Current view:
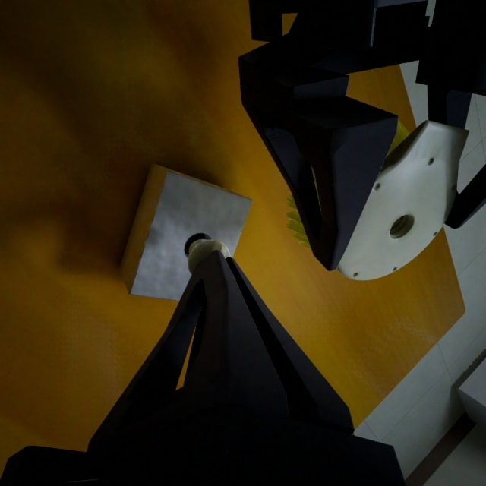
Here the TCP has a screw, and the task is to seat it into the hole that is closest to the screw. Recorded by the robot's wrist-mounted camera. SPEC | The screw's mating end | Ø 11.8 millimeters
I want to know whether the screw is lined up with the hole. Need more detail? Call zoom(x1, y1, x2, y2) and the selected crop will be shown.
zoom(140, 190, 240, 290)
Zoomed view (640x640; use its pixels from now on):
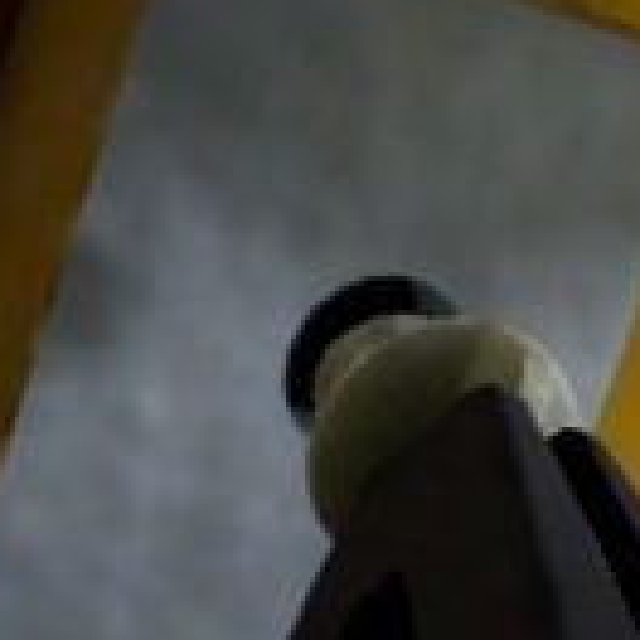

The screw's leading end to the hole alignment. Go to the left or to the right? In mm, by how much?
right, 6 mm

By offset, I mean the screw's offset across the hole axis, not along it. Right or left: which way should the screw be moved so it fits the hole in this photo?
right

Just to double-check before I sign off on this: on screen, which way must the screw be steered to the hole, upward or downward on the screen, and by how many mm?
Downward, 6 mm

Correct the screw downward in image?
Yes

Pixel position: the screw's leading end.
(384,380)

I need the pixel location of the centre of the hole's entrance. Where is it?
(379,370)

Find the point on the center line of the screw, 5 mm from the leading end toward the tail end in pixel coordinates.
(404,403)

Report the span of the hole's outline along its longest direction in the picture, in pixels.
199 px

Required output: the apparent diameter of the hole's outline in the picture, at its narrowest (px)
176 px

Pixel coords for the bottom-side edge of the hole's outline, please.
(383,462)

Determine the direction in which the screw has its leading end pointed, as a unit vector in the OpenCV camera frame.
[-0.41, -0.34, 0.85]

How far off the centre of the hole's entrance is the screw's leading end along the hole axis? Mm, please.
19 mm

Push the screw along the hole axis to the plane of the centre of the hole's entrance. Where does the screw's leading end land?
(310,309)

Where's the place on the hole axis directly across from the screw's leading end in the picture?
(458,444)

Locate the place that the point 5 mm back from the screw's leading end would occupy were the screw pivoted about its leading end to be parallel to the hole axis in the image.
(406,401)

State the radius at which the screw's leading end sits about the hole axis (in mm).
9 mm
